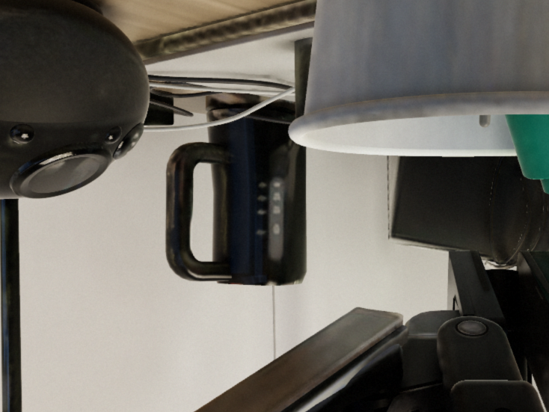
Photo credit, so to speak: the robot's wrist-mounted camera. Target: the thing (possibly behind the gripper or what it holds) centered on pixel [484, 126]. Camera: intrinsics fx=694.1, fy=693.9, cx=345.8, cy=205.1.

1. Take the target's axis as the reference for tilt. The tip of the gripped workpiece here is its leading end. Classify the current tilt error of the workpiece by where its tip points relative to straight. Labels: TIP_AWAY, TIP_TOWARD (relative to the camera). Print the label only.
TIP_AWAY
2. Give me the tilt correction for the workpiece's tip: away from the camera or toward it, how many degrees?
Toward the camera, 18°
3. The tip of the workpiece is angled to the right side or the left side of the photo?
It is angled to the left side.
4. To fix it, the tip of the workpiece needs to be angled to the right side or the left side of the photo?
It needs to be angled to the right side.
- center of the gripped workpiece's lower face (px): (495, 274)
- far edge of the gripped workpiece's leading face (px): (495, 280)
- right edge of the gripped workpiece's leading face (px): (521, 273)
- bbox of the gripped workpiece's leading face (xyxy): [469, 268, 521, 280]
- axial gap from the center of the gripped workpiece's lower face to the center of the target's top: 35.0 mm
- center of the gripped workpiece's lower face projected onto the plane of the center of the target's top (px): (492, 128)
